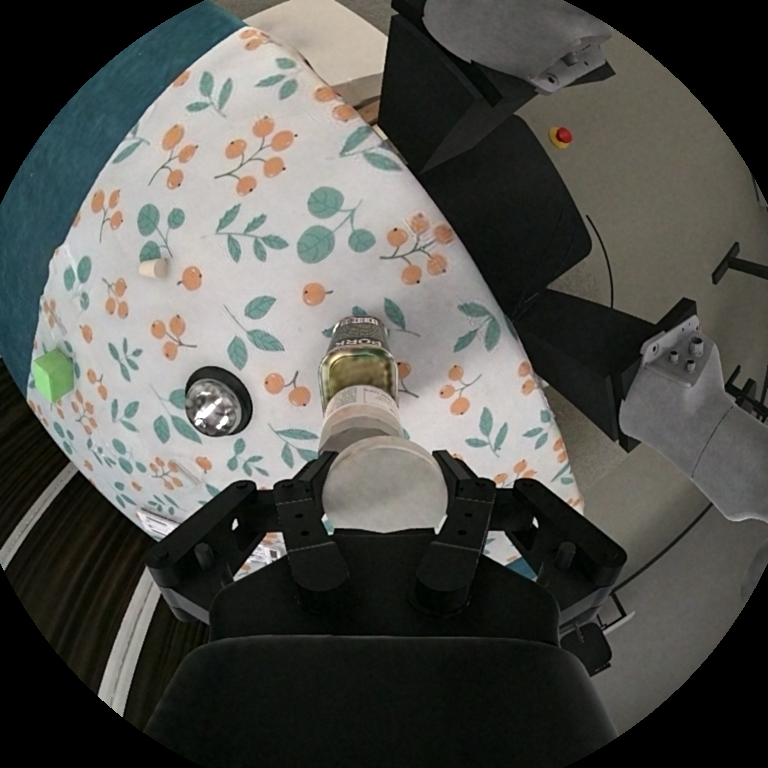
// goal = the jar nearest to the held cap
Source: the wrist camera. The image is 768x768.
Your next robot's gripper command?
Tilt the held cap's rear end 4 degrees right and 15 degrees farther from the camera, pivoting on its leading end. Shift the held cap 11 mm left and 2 mm farther from the camera. Then push it straight on.
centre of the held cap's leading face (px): (385, 490)
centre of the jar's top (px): (362, 464)
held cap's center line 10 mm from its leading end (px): (384, 501)
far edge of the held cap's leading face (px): (385, 535)
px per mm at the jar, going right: 1.9
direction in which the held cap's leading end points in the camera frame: [0.01, -0.17, 0.99]
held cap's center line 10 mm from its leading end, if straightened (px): (386, 506)
